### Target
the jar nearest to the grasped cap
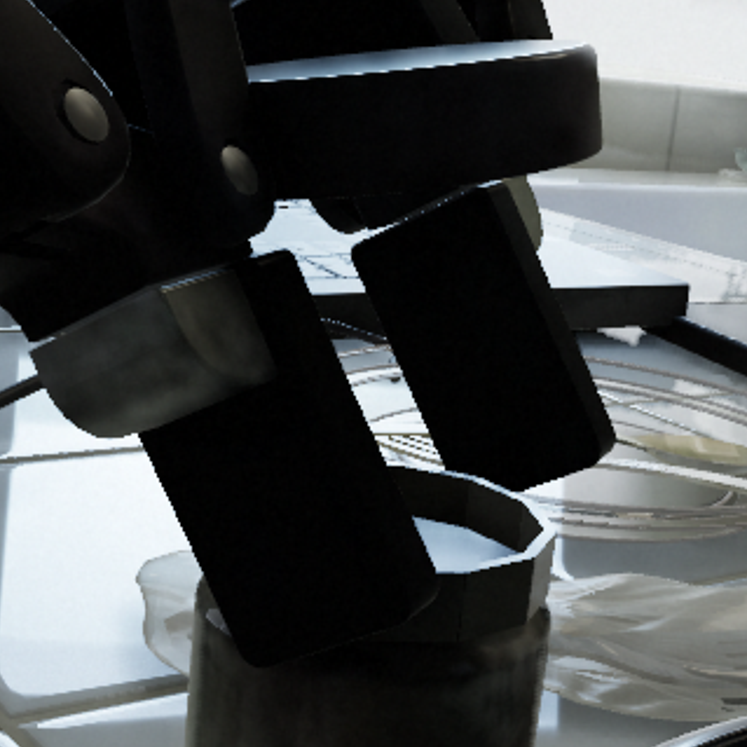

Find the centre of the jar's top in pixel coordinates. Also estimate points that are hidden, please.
[386, 510]

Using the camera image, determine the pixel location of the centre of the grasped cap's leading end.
[393, 166]

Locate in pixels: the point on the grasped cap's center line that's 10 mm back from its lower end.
[383, 70]

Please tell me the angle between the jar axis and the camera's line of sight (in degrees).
71

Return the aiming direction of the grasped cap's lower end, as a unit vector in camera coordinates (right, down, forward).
[0.09, 0.95, 0.28]

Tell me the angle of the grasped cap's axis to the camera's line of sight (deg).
83

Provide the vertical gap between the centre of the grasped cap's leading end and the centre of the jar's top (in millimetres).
38

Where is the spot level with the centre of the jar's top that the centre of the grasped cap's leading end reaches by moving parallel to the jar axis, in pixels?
[359, 506]

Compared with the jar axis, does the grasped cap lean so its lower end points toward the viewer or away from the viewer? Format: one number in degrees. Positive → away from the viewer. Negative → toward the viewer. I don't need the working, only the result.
1

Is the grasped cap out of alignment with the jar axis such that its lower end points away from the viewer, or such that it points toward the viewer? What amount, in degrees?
1 deg away

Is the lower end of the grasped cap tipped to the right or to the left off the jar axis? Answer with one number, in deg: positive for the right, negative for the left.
12

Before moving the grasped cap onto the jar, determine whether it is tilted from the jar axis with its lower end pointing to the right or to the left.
Right

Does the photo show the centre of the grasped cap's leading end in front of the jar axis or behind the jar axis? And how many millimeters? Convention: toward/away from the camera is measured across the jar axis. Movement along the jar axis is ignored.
0 mm
